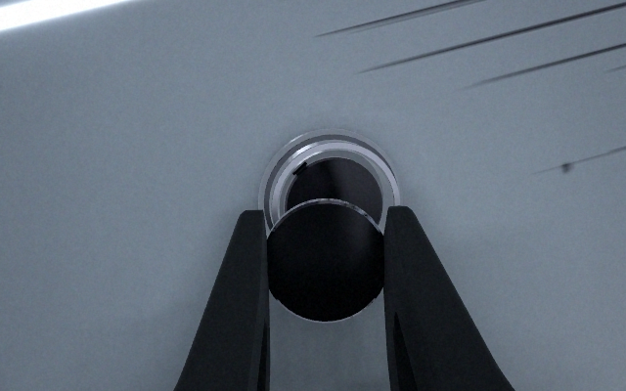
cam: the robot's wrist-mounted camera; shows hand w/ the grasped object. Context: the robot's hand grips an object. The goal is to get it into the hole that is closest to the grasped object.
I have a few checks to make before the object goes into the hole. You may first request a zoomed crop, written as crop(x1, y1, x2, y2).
crop(190, 50, 450, 310)
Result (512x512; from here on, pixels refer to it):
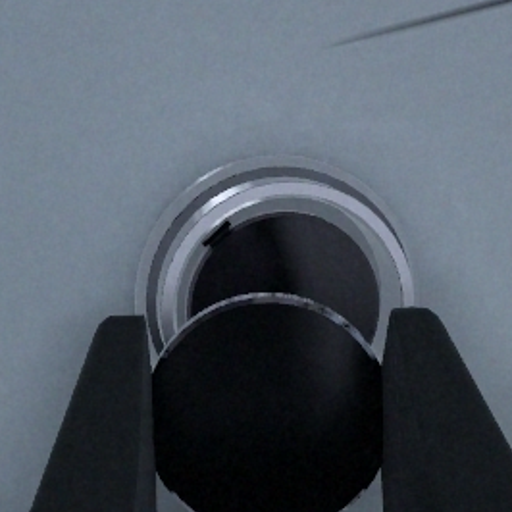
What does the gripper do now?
Swing the object's tail end 6.4 deg to the right, pivoting on its leading end. Shift the object 6 mm to the right and 4 mm toward the top of the picture. Then guide it straight in.
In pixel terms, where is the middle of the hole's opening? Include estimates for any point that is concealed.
x=289, y=310
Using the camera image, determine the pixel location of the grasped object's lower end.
x=266, y=410
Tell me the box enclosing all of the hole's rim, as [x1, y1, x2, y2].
[176, 199, 398, 419]
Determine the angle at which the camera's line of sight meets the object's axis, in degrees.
15.4 deg
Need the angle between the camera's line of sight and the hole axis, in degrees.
14.3 deg
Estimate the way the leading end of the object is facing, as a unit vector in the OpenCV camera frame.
[-0.02, -0.18, 0.98]
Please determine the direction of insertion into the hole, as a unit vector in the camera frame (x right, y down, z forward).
[-0.13, -0.17, 0.98]
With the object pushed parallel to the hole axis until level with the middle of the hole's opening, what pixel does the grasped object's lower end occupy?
x=229, y=349
